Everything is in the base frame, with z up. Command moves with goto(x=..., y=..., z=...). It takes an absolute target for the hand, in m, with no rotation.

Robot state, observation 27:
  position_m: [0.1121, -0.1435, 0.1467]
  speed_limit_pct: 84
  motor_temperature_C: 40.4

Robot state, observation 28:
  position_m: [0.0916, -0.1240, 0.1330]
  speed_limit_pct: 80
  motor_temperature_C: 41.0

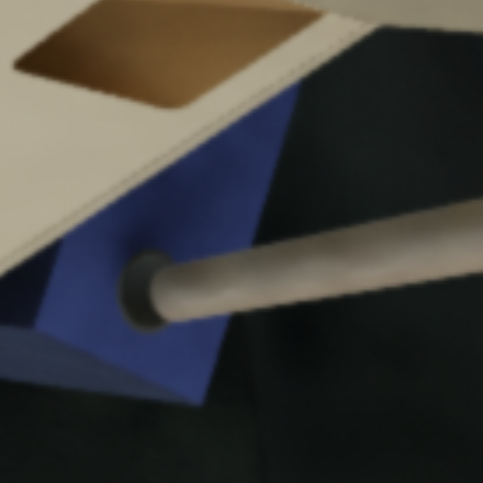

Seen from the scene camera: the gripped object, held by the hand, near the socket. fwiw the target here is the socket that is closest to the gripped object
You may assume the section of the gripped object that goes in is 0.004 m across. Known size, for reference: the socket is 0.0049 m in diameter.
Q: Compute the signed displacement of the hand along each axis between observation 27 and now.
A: [-0.0205, 0.0195, -0.0137]

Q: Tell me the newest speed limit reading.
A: 80%
